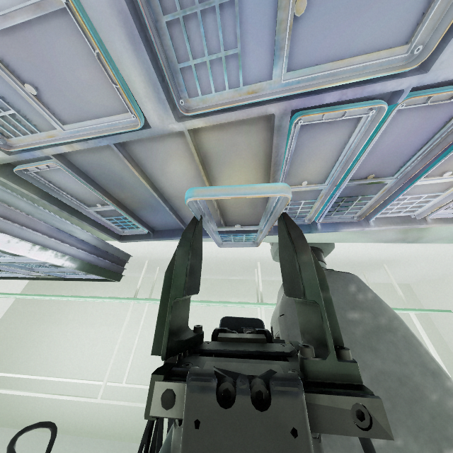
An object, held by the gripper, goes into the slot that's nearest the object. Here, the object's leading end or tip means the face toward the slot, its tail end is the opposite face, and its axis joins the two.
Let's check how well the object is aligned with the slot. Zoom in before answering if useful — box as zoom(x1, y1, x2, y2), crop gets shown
zoom(80, 10, 360, 290)
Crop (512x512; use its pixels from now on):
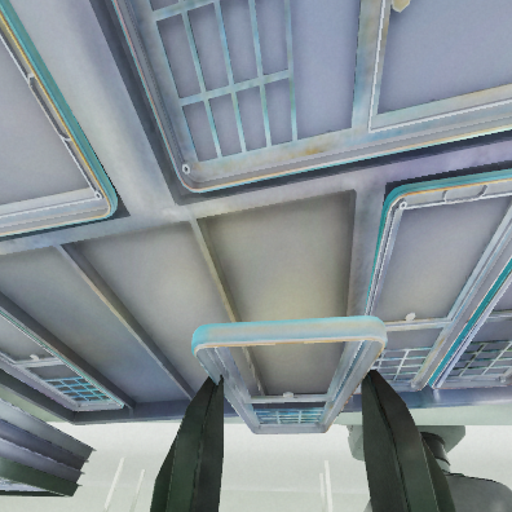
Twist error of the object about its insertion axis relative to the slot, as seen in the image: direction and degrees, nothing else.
clockwise 6°
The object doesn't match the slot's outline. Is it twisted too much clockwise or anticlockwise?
clockwise
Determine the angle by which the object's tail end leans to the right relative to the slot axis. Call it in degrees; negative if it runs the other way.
1
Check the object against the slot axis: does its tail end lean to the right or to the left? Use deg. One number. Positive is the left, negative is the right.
-1
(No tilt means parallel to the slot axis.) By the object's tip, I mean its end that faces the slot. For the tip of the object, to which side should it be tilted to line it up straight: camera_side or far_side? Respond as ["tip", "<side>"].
["tip", "far_side"]
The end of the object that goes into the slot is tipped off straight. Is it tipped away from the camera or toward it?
toward
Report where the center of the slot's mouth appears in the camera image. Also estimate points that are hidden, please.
(293, 340)
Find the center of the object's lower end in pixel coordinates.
(288, 395)
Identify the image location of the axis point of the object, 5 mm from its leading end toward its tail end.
(288, 404)
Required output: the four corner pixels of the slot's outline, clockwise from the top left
(194, 219), (358, 183), (340, 398), (267, 403)
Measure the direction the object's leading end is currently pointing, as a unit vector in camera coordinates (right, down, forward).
[0.00, -0.94, 0.33]
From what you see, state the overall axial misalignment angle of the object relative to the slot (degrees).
13°
